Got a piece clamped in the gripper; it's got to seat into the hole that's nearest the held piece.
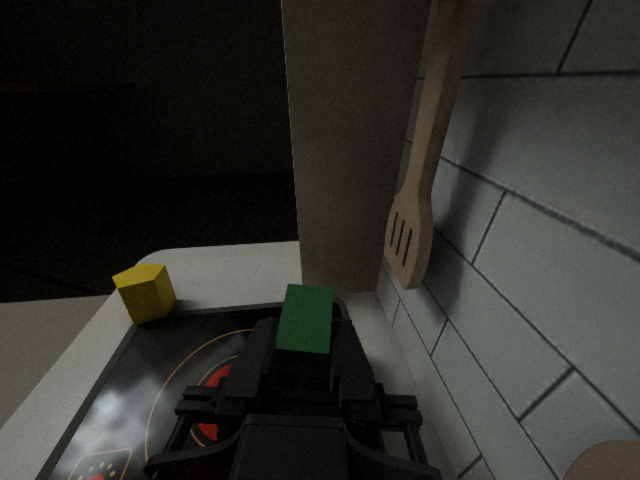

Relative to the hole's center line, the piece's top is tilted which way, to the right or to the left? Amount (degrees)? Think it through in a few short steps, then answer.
Leading end at [308, 344]
30 mm back along its center line: [306, 322]
If it were straight, that would be at [307, 312]
The difference has a component of 0.6 px to the left
At about 1.79 px/mm, that's 0.6 / 1.79 = 0.3 mm
Its top leans asin(0.3 / 30) = 1° that way, so its leading end points to the right
So: Left, 1°

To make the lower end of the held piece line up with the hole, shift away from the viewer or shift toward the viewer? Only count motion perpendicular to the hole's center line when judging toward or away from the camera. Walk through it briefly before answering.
Leading end at [308, 344], hole at [305, 357]
Gap along the axis ≈ 4.9 mm
Pushed straight in, it lands at [308, 348]
Its miss has a component of 8.3 px away from the viewer
Scale that way ≈ 1.45 px/mm
Offset = 8.3 / 1.45 = 5.7 mm
So: Toward

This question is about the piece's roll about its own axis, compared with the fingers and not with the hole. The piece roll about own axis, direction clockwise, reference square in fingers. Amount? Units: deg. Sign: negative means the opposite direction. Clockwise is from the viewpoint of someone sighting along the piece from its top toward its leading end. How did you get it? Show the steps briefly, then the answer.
Across its leading end, its midline runs from [287, 342] to [329, 346]
Square in the fingers, that would run from [287, 343] to [329, 344]
So it's rolled about 4° clockwise
So: +4

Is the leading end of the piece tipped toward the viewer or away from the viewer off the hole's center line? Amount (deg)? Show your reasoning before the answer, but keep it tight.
If it were straight, the piece would be seen about 34° from end-on
It's seen about 22° from end-on
Its top leans 34 - 22 = 12° toward the viewer, so its leading end points away from the viewer
So: Away, 12°

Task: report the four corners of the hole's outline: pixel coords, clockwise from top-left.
[289, 327], [332, 332], [325, 395], [272, 387]

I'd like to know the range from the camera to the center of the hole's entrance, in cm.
17.1 cm
